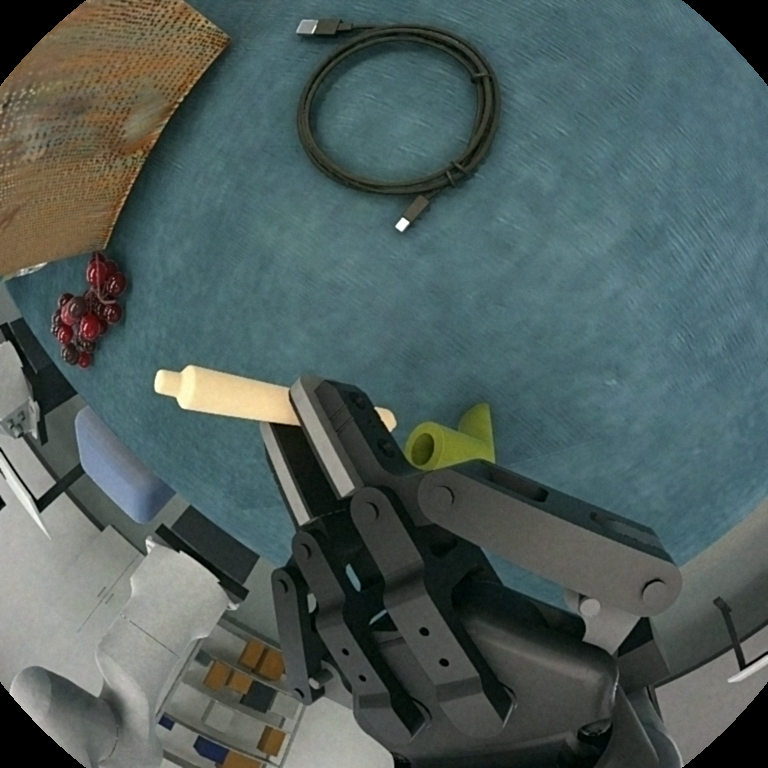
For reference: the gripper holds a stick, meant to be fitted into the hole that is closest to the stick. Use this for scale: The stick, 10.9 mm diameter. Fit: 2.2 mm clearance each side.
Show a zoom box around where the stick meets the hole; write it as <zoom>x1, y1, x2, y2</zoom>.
<zoom>370, 390, 470, 490</zoom>
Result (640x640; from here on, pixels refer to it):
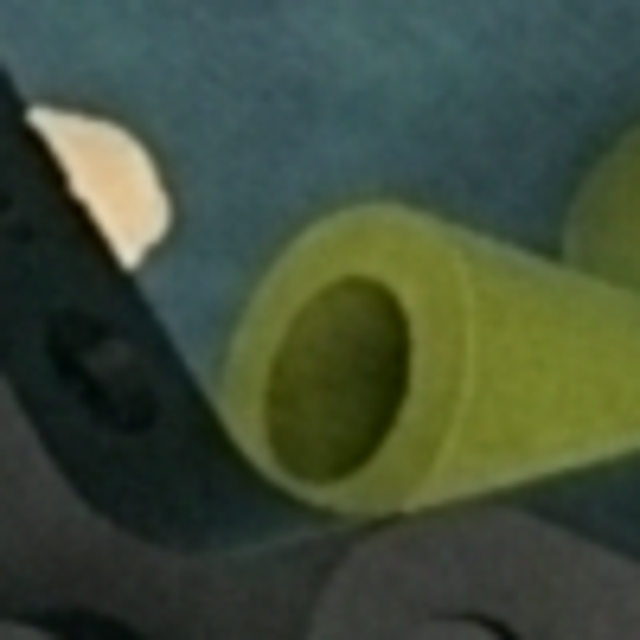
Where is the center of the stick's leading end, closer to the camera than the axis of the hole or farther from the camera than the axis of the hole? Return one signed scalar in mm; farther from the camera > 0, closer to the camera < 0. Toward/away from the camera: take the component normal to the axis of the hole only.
4
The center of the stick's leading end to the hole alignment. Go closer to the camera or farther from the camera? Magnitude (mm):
Closer, 4 mm
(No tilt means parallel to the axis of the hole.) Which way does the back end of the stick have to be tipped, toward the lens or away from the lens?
Away from the lens
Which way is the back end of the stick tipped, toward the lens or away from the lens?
Toward the lens
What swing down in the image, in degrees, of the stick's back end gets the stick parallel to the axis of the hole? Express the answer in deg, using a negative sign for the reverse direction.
-7
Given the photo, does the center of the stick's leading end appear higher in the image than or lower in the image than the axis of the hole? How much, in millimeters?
Higher, 7 mm
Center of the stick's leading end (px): (146, 214)
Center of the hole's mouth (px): (335, 379)
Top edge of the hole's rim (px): (371, 276)
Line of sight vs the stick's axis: 35 degrees
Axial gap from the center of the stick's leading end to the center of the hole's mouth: 17 mm
